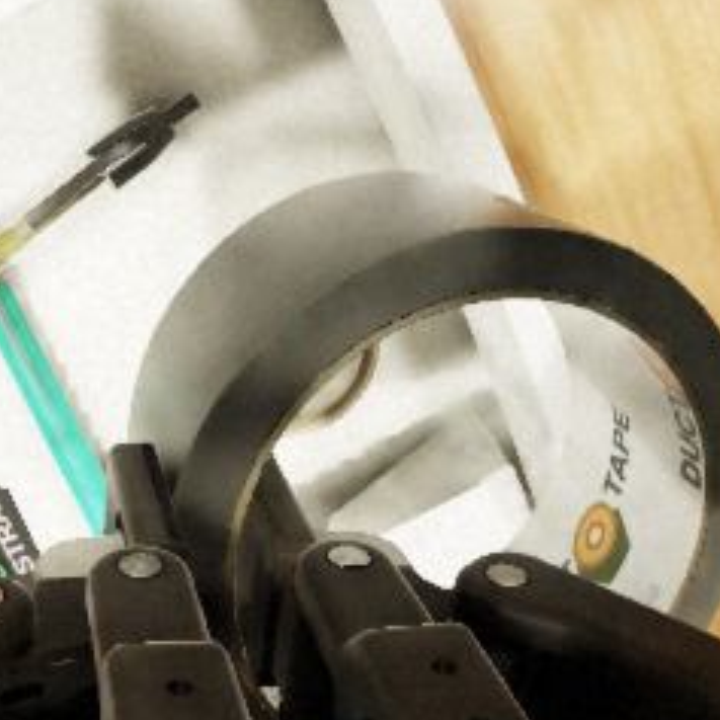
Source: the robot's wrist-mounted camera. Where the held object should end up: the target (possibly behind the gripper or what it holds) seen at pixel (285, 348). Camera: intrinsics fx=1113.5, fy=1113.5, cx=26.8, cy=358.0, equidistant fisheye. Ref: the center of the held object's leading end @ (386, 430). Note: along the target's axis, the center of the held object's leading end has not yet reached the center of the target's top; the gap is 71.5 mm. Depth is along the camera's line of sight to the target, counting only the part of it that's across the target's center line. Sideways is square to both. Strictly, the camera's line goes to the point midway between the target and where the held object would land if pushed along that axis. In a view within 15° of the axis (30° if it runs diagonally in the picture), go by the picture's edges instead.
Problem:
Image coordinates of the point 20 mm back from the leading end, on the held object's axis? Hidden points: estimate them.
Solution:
(422, 474)
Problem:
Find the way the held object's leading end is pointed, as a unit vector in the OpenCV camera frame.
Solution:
[-0.02, -0.31, 0.95]
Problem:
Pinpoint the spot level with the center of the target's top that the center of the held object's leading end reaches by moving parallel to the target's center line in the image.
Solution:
(324, 313)
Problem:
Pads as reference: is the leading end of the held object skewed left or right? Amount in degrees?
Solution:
0°
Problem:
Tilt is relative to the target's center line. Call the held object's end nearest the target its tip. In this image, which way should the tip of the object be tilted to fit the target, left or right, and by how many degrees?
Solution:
Right, 6 degrees
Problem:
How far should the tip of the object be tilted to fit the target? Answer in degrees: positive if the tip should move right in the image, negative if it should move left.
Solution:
+6°
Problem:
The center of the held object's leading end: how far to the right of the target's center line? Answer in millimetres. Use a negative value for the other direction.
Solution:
12.5
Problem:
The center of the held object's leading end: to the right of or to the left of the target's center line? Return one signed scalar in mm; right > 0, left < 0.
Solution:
12.5
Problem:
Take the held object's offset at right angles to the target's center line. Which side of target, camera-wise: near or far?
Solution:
Near.
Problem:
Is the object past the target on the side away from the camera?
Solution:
No
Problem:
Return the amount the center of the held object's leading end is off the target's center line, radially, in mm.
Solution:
13.1
